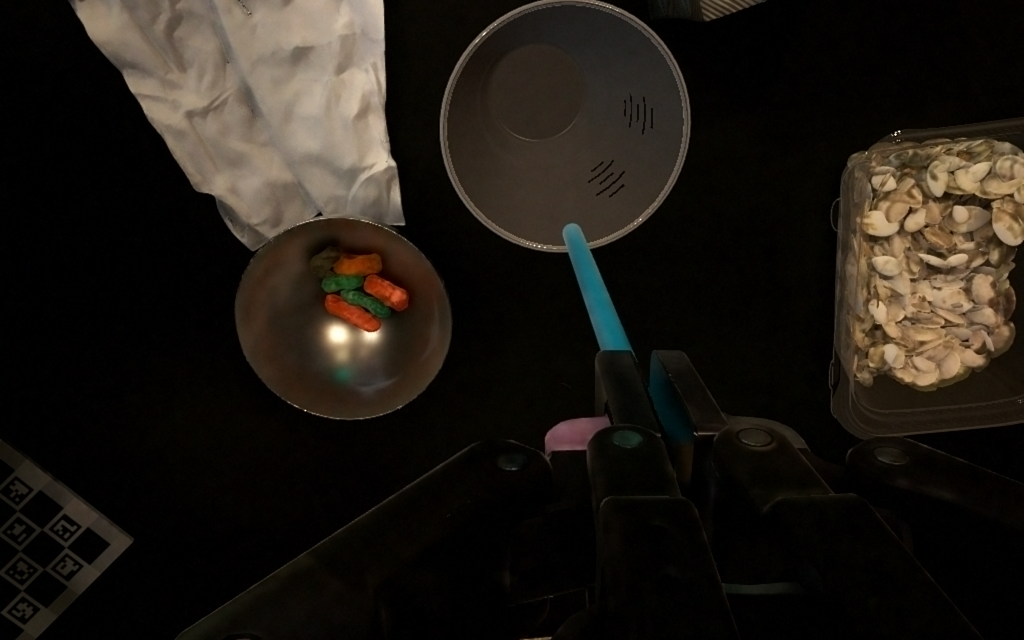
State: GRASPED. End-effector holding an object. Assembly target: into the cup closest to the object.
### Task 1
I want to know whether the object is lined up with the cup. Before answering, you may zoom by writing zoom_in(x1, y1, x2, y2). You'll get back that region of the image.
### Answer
zoom_in(140, 0, 730, 590)
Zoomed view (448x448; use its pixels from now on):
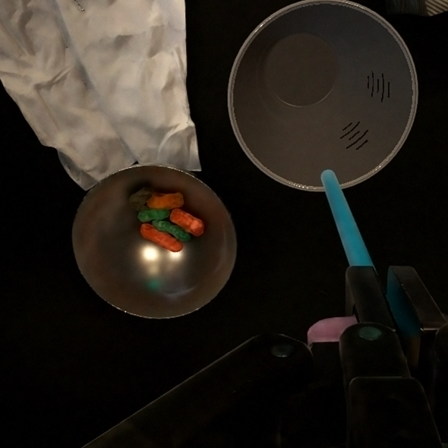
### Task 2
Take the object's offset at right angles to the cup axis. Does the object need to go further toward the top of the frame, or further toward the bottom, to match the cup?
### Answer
Further toward the top
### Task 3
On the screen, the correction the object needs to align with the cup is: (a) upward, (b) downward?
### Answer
(a) upward
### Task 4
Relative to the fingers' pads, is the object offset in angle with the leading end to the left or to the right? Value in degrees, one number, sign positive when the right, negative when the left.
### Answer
0.0
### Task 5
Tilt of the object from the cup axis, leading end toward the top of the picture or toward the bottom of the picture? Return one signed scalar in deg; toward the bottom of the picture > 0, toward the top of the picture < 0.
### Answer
-0.9
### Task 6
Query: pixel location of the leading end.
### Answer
(327,176)
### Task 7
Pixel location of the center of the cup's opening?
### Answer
(323,100)
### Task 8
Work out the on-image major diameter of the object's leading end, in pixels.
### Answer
15
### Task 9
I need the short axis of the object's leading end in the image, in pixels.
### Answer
14
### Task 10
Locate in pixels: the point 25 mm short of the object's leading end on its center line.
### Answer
(333,190)
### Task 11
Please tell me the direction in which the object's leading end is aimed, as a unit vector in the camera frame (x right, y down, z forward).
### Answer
[-0.03, -0.36, 0.93]
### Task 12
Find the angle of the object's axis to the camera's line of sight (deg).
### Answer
15.9
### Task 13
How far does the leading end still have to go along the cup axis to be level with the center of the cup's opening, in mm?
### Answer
Hard to tell from nearly end-on: roughly 18 to 51 mm. A look from the side would settle it.
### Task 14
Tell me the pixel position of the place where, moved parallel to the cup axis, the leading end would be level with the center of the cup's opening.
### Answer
(322,162)
